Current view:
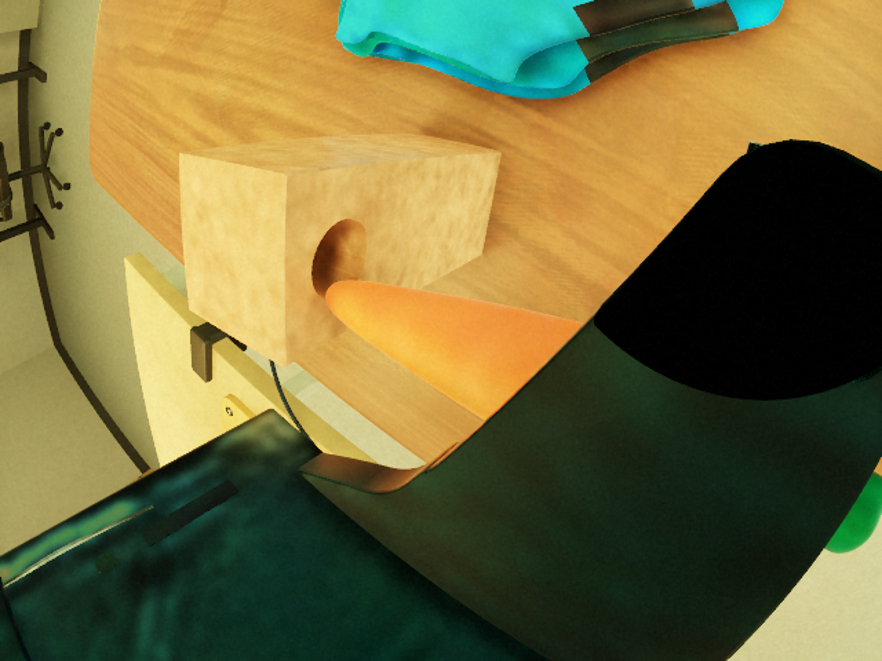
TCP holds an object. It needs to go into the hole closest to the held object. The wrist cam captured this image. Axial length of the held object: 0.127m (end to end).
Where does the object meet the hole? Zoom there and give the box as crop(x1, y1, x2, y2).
crop(230, 90, 600, 460)
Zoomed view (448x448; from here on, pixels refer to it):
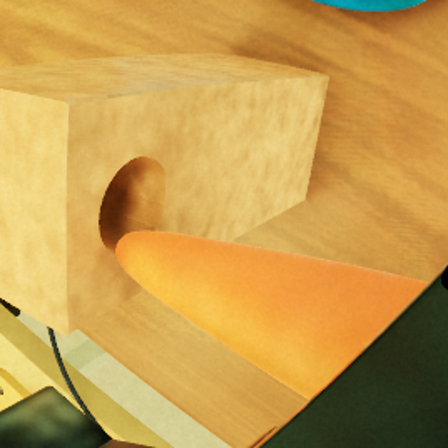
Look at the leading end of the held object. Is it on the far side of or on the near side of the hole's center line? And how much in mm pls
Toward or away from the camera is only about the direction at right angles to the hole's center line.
near side, 0.1 mm
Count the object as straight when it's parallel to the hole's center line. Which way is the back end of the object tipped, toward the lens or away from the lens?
Away from the lens
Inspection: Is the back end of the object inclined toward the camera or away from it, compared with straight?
The back end is inclined 3° away from the camera.
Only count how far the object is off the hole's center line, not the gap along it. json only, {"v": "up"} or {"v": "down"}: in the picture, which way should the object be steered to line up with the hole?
{"v": "up"}
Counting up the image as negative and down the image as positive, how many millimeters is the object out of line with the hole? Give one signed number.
+7.5 mm
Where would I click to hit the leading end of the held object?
[119, 245]
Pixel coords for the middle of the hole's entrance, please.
[135, 206]
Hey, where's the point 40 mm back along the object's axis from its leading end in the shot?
[324, 329]
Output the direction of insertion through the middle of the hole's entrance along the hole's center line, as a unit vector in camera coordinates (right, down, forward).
[-0.86, -0.35, 0.36]
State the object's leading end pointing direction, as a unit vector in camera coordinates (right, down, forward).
[-0.88, -0.36, 0.31]
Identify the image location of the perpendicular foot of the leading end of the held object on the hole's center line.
[135, 206]
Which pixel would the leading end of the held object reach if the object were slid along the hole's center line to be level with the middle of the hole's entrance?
[119, 245]
